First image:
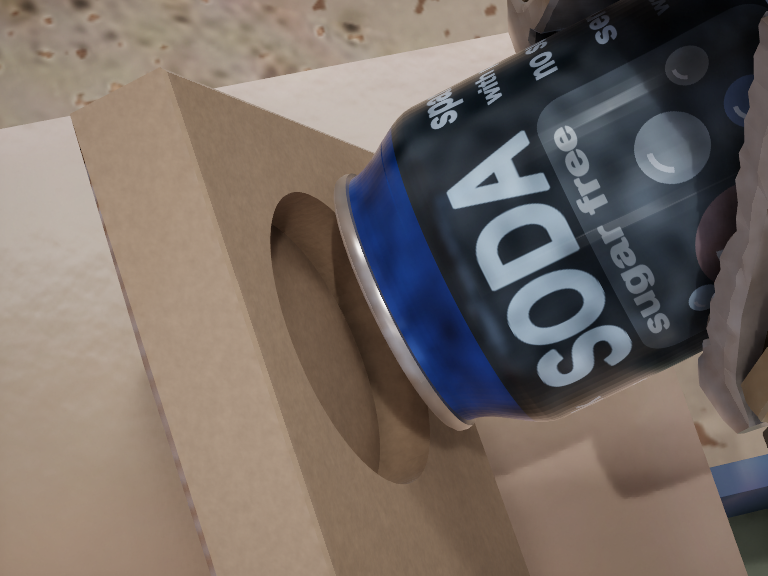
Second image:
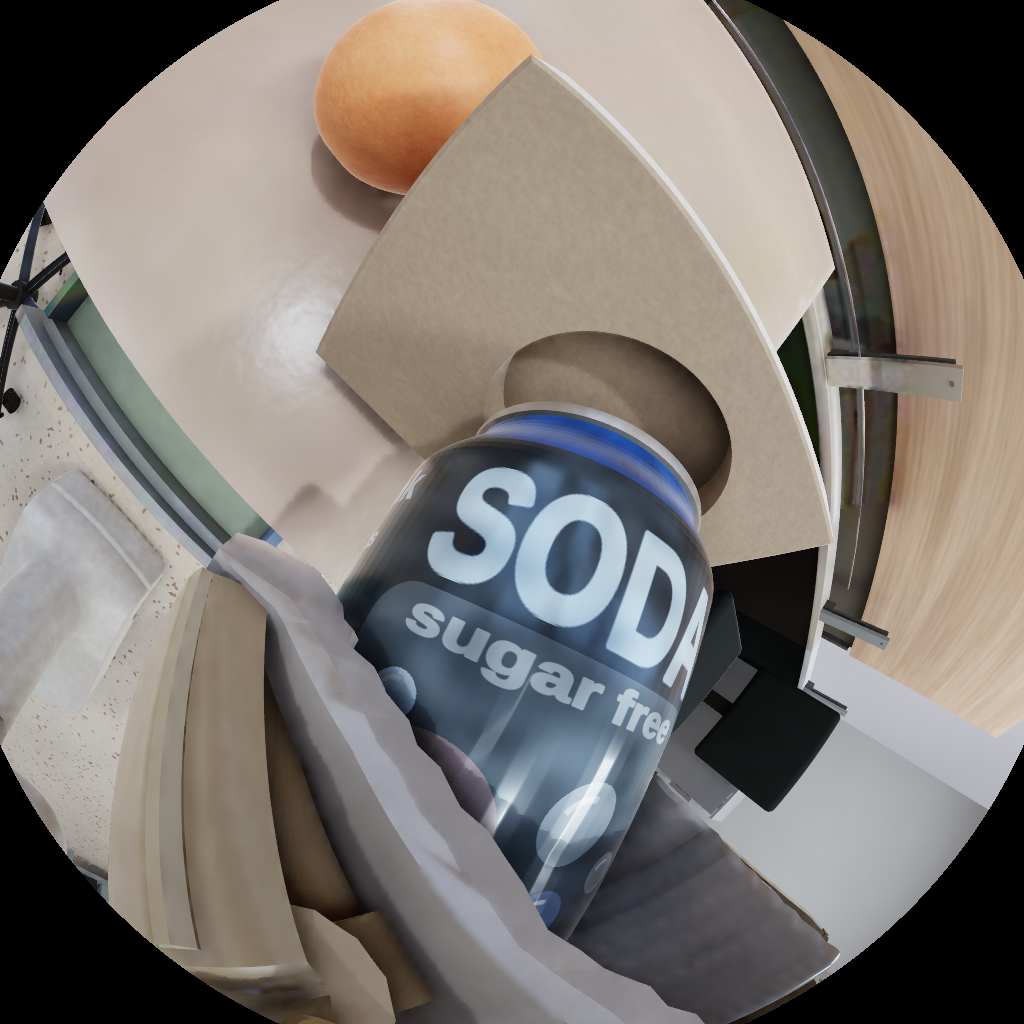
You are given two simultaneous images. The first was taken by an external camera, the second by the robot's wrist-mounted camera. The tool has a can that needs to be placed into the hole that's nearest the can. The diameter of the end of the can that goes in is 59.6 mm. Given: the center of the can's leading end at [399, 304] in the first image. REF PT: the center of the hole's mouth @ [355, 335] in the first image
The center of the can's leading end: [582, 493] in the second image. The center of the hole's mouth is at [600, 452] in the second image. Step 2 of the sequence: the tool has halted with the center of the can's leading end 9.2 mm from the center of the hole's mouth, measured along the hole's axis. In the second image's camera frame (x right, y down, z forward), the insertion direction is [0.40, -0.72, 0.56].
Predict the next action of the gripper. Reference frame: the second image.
Swing the can's tail end 8° towards the camera, pivoting on its leading end. Shift the can 5.3 mm towards the camera. Then guide it straight in.
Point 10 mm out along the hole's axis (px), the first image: [400, 316]
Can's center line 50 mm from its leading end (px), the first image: [634, 190]
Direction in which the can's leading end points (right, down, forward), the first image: [-0.88, 0.43, 0.20]
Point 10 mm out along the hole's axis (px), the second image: [589, 481]
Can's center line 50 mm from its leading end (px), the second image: [483, 705]
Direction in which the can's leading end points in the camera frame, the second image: [0.42, -0.79, 0.45]
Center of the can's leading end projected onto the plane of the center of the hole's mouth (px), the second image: [593, 467]
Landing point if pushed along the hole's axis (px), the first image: [358, 322]
